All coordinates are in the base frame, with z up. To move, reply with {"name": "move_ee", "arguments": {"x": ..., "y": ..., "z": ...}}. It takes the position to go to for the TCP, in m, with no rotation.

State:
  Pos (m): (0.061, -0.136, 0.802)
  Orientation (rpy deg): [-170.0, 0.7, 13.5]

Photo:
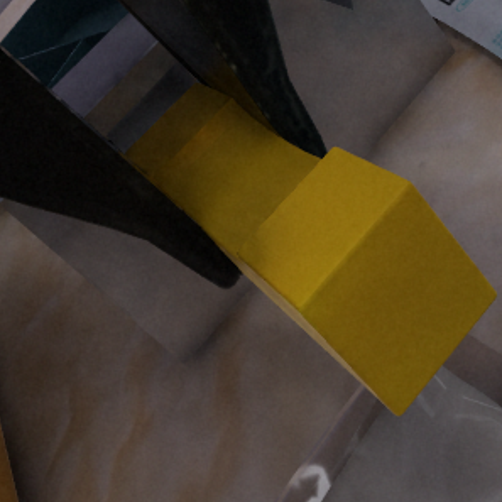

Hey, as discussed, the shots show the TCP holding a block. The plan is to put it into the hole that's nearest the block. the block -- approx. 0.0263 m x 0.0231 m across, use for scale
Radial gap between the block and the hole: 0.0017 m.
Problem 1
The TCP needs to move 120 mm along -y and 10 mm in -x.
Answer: {"name": "move_ee", "arguments": {"x": 0.051, "y": -0.256, "z": 0.802}}
